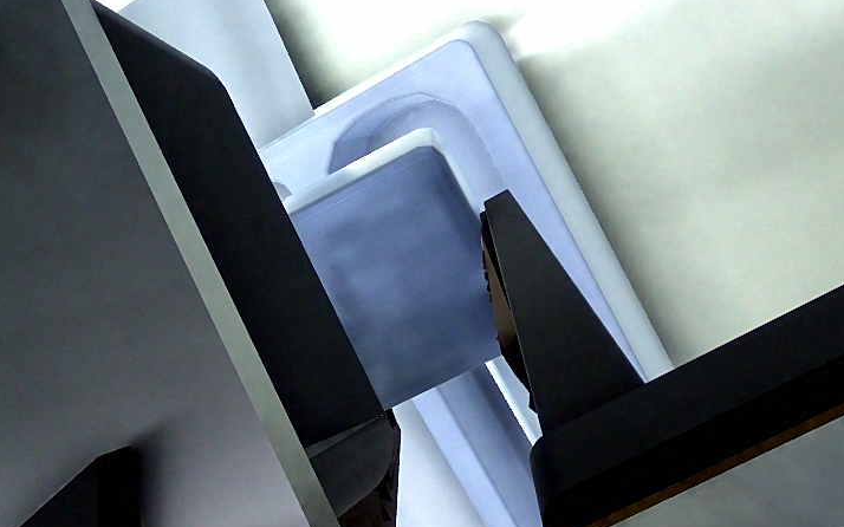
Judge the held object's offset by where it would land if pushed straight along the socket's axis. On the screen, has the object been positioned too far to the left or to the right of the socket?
It has been positioned too far to the right.
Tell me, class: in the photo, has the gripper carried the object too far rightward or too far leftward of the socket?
It has carried it too far rightward.
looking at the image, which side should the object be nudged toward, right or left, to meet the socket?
left
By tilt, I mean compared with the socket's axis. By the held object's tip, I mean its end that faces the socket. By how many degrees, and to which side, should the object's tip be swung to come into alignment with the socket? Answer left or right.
12 degrees, right
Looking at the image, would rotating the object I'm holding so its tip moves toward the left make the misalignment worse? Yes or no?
Yes
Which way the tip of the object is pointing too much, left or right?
It points too much to the left.
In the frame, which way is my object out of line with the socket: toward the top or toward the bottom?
top
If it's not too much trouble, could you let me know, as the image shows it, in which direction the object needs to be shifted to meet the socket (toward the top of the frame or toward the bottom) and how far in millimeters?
Toward the bottom of the frame, 6.7 mm
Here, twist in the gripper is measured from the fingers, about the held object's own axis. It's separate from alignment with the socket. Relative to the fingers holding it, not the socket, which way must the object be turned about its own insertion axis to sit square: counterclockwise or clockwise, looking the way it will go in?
Counterclockwise
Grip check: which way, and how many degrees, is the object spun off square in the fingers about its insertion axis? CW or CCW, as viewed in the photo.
CW 2°
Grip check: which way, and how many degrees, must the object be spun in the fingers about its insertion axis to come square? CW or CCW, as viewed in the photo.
CCW 2°
